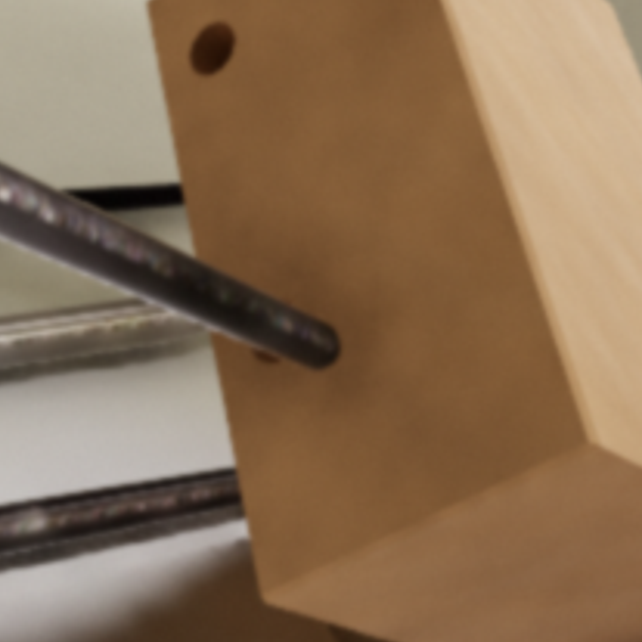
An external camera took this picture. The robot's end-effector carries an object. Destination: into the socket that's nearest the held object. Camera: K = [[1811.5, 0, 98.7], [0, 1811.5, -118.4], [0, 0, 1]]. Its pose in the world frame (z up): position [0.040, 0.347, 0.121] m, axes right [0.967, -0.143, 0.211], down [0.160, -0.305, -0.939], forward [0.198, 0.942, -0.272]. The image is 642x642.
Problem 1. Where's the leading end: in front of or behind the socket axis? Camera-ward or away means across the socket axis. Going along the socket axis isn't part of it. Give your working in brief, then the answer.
Leading end at (329, 351), socket at (274, 331)
Gap along the axis ≈ 1.0 mm
Pushed straight in, it lands at (337, 355)
Its miss has a component of 67.8 px toward the viewer
Scale that way ≈ 10.02 px/mm
Offset = 67.8 / 10.02 = 6.8 mm
Final answer: in front
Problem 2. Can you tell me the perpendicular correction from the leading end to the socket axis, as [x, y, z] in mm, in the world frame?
[-3.2, 5.7, -1.8]
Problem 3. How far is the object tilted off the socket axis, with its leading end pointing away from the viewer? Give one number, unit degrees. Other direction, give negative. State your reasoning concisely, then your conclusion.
Leading end at (329, 351)
30 mm back along its center line: (62, 228)
If it were straight, that would be at (57, 226)
The difference has a component of 5.8 px toward the viewer
At about 10.06 px/mm, that's 5.8 / 10.06 = 0.6 mm
Its rear end leans asin(0.6 / 30) = 1° that way, so its leading end points away from the viewer
Final answer: 1
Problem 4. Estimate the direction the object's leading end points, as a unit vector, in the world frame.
[0.83, 0.36, -0.43]
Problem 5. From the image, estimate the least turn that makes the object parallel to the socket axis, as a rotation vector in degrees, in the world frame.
[0, 0, -1]
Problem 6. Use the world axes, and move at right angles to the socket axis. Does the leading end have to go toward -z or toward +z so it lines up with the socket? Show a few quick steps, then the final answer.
Move toward the bottom of the picture ≈ 0.3 mm, along [-0.29, -0.38, -0.88]
Move away from the viewer ≈ 6.8 mm, along [-0.46, 0.86, -0.22]
z: 0.3 × -0.88 + 6.8 × -0.22 = -1.8 mm
Final answer: -z
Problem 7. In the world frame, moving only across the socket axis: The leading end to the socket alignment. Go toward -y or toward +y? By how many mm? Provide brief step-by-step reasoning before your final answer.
Move toward the bottom of the picture ≈ 0.3 mm, along [-0.29, -0.38, -0.88]
Move away from the viewer ≈ 6.8 mm, along [-0.46, 0.86, -0.22]
y: 0.3 × -0.38 + 6.8 × 0.86 = 5.7 mm
Final answer: 5.7 mm +y
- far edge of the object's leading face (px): (312, 343)
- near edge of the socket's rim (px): (297, 341)
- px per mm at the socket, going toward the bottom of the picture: 12.9
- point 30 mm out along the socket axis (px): (6, 208)
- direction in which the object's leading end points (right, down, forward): [0.66, 0.43, 0.62]
